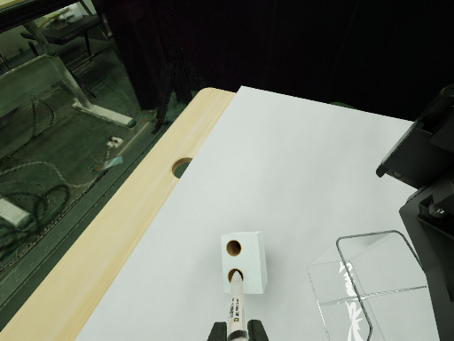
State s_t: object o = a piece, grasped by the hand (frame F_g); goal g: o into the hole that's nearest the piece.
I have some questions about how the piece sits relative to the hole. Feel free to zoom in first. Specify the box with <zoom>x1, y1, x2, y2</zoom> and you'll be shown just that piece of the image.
<zoom>190, 210, 290, 310</zoom>
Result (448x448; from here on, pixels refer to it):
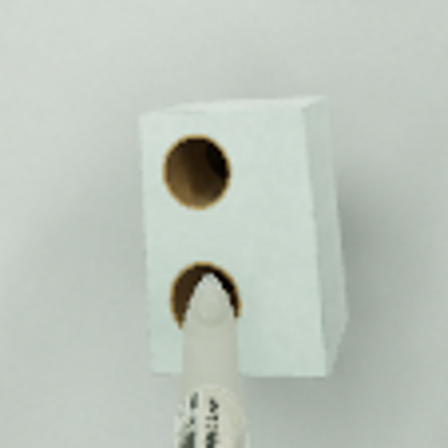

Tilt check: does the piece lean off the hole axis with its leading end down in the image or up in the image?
Up

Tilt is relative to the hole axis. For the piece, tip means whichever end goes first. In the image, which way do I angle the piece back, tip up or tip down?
Tip down

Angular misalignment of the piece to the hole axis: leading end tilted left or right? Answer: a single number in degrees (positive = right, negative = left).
-12.9

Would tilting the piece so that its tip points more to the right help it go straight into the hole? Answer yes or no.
yes
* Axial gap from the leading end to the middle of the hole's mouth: 0.0028 m
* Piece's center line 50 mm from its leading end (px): (211, 402)

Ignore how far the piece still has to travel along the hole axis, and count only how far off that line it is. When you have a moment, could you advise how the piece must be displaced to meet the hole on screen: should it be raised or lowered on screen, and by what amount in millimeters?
Lowered, 4.3 mm

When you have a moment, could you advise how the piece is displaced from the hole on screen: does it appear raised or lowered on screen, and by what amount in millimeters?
Raised, 4.3 mm
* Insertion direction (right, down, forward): [0.27, 0.22, 0.94]
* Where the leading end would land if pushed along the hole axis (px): (212, 280)
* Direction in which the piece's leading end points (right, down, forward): [0.04, 0.11, 0.99]
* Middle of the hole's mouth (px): (204, 301)
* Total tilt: 14.6°
